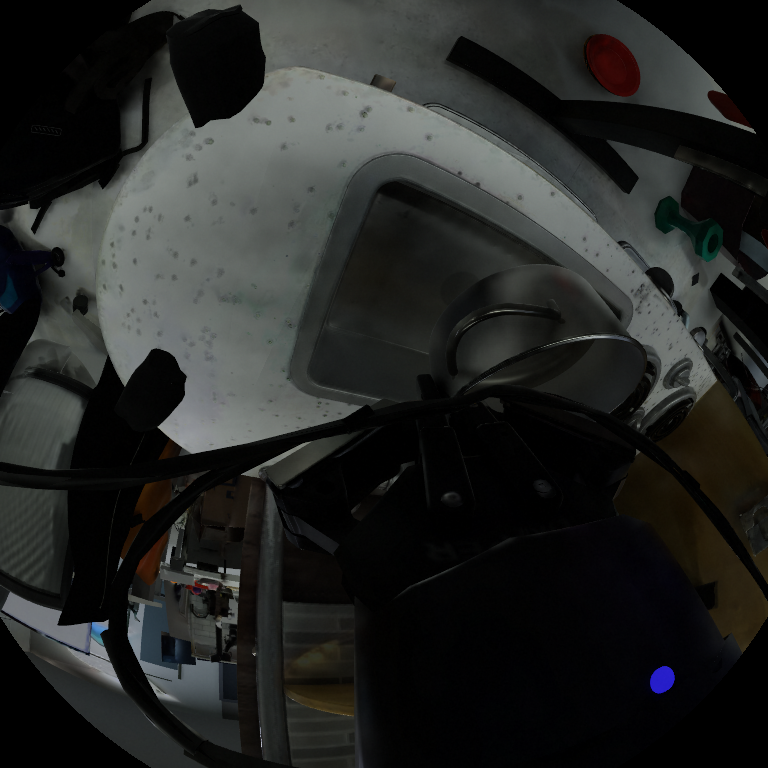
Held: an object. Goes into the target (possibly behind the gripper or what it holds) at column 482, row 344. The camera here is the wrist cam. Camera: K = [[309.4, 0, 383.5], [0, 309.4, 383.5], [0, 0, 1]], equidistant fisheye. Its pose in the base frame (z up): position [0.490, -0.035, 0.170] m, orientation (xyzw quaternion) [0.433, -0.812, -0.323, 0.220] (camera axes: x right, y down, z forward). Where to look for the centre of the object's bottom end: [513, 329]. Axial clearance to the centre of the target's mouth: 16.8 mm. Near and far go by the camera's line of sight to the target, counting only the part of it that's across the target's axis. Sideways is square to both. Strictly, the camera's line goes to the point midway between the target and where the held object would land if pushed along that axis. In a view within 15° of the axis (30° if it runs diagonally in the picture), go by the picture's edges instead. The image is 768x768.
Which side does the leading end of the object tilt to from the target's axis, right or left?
right
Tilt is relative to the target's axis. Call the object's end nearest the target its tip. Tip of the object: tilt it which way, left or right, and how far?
6.5° to the left
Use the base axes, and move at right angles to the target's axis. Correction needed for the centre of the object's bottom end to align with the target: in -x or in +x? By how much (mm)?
16.3 mm -x
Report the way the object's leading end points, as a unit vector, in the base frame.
[0.16, -0.10, -0.98]
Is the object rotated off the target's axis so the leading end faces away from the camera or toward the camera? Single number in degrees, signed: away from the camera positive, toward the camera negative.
-8.8
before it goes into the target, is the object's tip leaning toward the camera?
yes
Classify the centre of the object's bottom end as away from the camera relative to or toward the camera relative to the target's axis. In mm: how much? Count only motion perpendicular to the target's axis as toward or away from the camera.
14.4 mm toward
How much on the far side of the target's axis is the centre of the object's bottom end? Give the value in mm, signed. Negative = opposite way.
-14.4
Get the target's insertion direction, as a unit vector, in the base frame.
[0.00, 0.00, -1.00]
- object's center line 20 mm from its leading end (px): [523, 353]
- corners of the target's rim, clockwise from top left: [383, 171], [625, 317], [520, 429], [303, 383]
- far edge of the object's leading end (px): [530, 365]
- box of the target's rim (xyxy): [303, 171, 625, 429]
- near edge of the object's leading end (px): [485, 277]
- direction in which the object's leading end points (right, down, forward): [-0.08, -0.83, 0.55]
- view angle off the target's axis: 44.0°
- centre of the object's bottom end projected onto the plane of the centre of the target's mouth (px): [504, 315]
